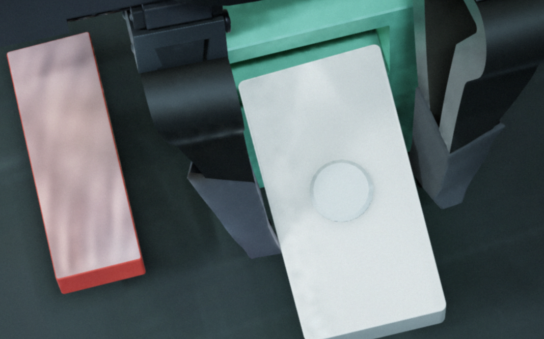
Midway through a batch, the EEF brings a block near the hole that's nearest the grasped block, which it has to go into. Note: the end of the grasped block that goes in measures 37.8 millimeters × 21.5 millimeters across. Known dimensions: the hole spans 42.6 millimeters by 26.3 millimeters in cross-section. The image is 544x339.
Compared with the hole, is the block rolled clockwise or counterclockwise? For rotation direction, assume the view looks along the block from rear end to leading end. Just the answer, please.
counterclockwise
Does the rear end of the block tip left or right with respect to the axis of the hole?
left
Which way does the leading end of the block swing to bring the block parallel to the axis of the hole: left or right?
left
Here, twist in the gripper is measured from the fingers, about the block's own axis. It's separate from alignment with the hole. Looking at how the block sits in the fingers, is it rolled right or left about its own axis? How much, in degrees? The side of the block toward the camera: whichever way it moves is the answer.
left, 7°
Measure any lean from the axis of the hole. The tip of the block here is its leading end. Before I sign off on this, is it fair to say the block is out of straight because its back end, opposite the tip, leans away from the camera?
Yes
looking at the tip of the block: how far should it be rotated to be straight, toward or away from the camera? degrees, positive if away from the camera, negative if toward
+12°
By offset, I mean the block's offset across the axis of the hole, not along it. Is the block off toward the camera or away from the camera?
toward the camera
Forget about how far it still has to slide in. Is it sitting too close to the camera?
Yes
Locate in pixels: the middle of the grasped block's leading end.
(311, 71)
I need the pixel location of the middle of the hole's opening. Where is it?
(311, 69)
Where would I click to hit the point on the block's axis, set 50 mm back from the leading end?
(355, 253)
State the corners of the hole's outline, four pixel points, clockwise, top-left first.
(229, 63), (389, 25), (389, 74), (238, 111)
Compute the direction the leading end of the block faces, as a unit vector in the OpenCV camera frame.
[-0.22, -0.94, 0.25]
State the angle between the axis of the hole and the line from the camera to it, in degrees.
61°
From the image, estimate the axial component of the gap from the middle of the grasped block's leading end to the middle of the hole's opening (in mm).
2 mm
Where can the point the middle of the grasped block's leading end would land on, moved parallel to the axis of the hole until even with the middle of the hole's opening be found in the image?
(309, 64)
